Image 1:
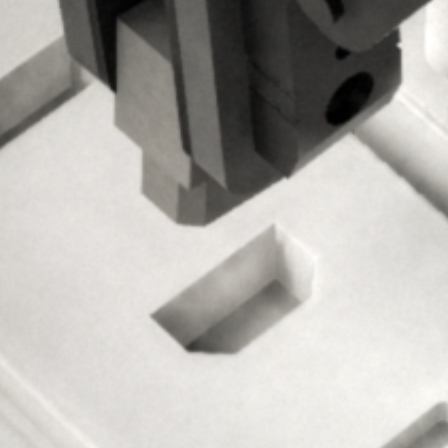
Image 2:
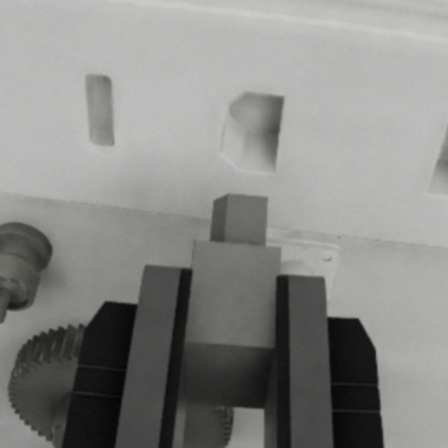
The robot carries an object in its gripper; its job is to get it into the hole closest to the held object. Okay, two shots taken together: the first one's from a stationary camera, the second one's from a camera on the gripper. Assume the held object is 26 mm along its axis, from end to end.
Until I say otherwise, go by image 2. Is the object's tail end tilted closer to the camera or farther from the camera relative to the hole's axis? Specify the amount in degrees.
Farther, 7°

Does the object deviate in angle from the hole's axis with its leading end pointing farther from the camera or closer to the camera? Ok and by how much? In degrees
Closer, 7°

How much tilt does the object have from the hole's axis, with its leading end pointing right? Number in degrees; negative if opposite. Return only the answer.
-4

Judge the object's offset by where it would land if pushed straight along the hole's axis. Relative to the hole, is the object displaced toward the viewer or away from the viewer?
Toward the viewer

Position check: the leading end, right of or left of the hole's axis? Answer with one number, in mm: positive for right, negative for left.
+0.3
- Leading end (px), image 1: [224, 177]
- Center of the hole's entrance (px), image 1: [242, 295]
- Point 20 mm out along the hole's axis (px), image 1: [240, 190]
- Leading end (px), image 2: [237, 226]
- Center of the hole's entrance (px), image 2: [250, 134]
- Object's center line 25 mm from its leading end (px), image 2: [227, 372]
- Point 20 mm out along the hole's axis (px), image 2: [237, 217]
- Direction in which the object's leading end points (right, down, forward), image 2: [0.02, -0.80, 0.59]
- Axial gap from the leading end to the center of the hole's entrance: 23.5 mm
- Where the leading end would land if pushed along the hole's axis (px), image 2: [253, 127]
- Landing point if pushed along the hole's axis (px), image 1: [228, 301]
